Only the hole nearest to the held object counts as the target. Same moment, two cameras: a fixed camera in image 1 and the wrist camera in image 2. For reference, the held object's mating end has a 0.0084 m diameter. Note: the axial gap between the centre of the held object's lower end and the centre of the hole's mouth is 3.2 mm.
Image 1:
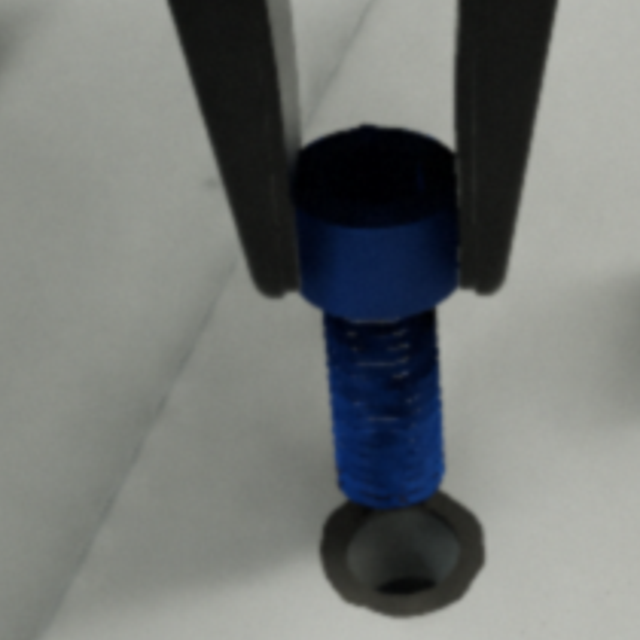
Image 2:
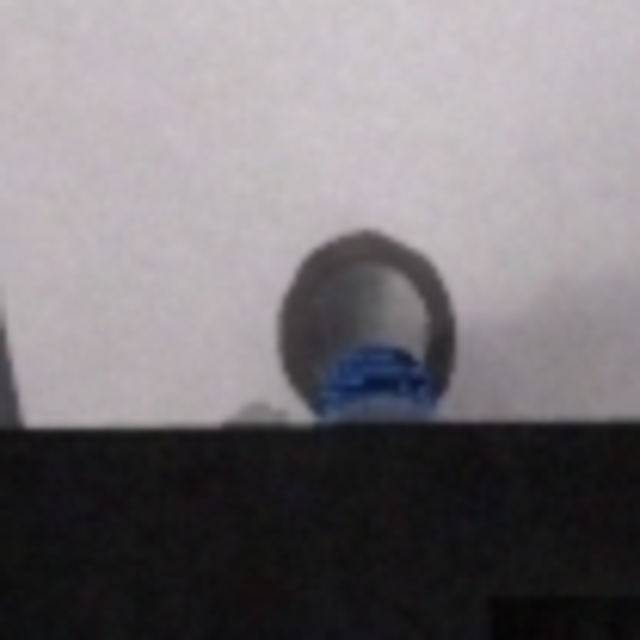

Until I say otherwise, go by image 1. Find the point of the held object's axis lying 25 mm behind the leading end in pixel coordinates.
(377, 211)
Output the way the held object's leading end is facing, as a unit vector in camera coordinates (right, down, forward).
[0.02, 0.72, 0.69]
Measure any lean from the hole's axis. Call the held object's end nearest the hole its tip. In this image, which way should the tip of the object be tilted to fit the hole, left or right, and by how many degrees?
Right, 2.2 degrees
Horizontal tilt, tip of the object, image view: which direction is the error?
Left
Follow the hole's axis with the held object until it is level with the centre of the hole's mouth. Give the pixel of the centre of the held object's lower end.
(393, 504)
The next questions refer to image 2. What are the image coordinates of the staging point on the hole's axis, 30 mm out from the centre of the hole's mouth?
(383, 369)
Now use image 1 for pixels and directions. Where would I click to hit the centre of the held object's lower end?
(391, 479)
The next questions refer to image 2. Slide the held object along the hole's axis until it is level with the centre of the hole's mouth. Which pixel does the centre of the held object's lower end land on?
(375, 403)
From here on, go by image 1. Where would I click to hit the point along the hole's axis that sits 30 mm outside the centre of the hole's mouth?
(376, 285)
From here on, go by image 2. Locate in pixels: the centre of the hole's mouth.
(367, 333)
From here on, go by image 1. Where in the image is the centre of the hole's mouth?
(402, 548)
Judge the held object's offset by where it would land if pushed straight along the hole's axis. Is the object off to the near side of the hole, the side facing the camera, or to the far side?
far
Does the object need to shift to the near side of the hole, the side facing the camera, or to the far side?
near
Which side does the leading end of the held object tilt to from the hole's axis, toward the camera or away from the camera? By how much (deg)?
toward, 10.7°
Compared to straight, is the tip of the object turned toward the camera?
Yes
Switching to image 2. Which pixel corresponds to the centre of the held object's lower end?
(377, 408)
